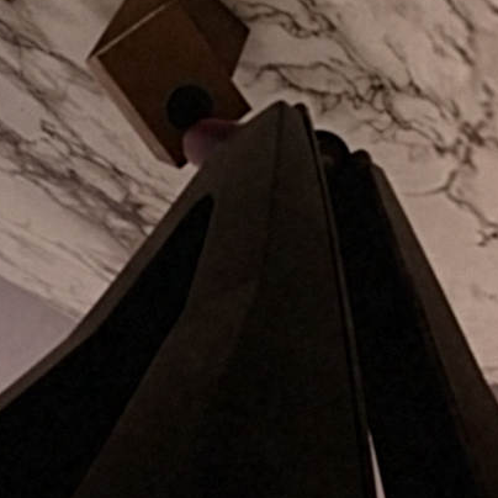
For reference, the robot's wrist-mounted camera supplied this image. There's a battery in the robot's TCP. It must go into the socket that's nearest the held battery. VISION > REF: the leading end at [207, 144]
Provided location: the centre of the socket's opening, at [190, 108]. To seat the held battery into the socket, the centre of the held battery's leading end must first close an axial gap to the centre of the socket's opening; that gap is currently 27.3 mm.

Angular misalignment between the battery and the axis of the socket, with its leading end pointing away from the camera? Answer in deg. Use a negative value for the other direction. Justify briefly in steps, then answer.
If it were straight, the battery would be seen about 19° from end-on
It's seen about 20° from end-on
Its back end leans 20 - 19 = 1° away from the camera, so its leading end points toward the camera
=> -1
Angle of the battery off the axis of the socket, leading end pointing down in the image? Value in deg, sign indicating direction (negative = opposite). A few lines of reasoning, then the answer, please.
Leading end at [207, 144]
30 mm back along its center line: [275, 160]
If it were straight, that would be at [273, 160]
The difference has a component of 0.1 px up in the image
At about 6.79 px/mm, that's 0.1 / 6.79 = 0.0 mm
Its back end leans asin(0.0 / 30) = 0° that way
=> 0
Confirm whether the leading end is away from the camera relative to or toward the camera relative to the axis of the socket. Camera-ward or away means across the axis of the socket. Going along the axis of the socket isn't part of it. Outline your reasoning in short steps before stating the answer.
Leading end at [207, 144], socket at [190, 108]
Gap along the axis ≈ 27.3 mm
Pushed straight in, it lands at [170, 135]
Its miss has a component of 15.4 px toward the camera
Scale that way ≈ 3.98 px/mm
Offset = 15.4 / 3.98 = 3.9 mm
=> Toward
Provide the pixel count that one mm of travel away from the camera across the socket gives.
3.9
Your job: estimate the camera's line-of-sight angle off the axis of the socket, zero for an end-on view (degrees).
17°
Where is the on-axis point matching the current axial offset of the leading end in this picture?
[230, 111]
